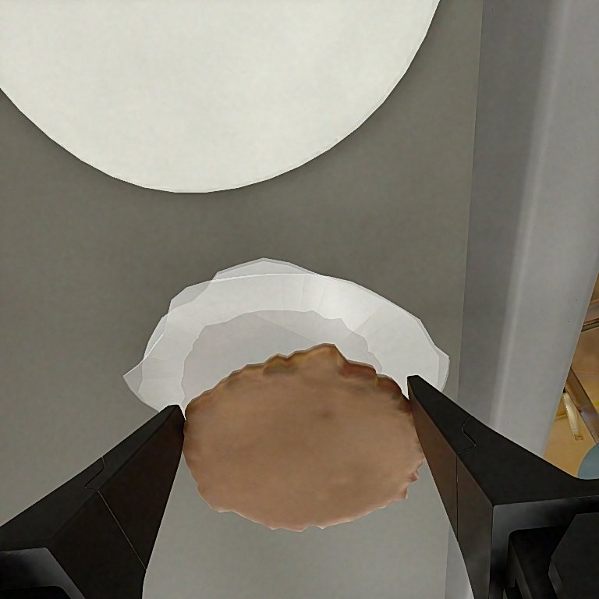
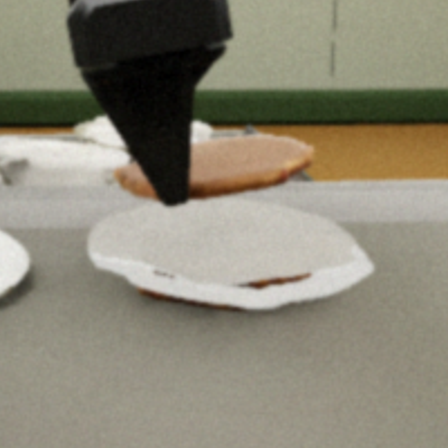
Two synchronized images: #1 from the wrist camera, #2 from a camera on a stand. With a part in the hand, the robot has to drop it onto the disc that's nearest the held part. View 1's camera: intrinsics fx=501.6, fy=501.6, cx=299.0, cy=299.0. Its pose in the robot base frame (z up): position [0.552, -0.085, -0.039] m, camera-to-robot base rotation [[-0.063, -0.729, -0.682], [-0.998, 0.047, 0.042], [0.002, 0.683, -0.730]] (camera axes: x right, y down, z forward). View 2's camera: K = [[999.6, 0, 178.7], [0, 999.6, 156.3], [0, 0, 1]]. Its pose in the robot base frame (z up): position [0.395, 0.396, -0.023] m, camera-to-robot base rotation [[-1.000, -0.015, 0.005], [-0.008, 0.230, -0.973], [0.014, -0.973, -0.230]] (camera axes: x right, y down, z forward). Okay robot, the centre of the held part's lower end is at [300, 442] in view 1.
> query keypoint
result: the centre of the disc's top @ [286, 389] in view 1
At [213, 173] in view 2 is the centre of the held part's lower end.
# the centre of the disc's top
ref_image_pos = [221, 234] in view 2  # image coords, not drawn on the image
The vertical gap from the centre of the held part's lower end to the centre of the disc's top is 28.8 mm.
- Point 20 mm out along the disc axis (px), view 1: [285, 429]
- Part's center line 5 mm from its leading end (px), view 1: [300, 452]
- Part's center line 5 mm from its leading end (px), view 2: [211, 163]
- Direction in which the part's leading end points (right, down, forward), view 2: [0.16, 0.96, 0.23]
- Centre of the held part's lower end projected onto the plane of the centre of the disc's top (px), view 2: [211, 229]
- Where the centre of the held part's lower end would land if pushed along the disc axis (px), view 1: [300, 382]
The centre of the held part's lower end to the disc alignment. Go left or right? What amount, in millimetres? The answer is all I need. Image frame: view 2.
5 mm right
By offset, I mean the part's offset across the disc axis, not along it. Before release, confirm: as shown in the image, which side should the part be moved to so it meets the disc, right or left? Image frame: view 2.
Right
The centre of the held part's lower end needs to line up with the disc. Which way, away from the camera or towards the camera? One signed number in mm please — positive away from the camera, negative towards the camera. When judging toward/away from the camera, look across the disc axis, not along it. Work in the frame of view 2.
-6
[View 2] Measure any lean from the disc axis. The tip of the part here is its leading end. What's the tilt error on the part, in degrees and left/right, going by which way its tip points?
10° right
